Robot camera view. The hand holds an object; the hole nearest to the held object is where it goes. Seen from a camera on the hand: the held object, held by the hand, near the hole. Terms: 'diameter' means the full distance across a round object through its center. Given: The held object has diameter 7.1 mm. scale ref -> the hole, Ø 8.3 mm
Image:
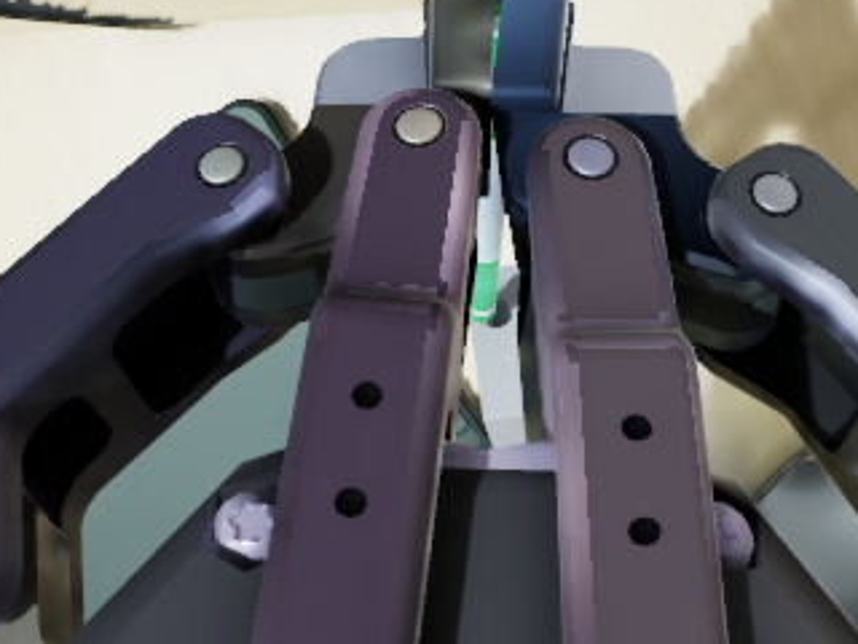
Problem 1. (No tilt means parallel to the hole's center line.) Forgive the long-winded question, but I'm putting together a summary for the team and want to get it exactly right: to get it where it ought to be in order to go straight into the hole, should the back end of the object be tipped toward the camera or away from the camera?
Away
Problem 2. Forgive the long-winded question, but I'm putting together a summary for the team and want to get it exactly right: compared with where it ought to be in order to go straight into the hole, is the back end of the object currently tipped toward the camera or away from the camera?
Toward
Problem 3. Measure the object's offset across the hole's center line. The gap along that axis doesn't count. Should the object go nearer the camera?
No
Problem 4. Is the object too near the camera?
Yes
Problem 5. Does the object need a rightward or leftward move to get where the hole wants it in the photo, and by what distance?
Rightward, 5.0 mm
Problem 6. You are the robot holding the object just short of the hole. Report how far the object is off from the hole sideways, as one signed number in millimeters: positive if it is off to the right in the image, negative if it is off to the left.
-5.0 mm
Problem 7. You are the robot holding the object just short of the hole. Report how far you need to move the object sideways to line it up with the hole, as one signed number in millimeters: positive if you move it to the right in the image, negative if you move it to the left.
+5.0 mm
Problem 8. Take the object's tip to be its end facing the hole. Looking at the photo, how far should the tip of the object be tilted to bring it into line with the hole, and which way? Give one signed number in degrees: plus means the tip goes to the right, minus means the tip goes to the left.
6°
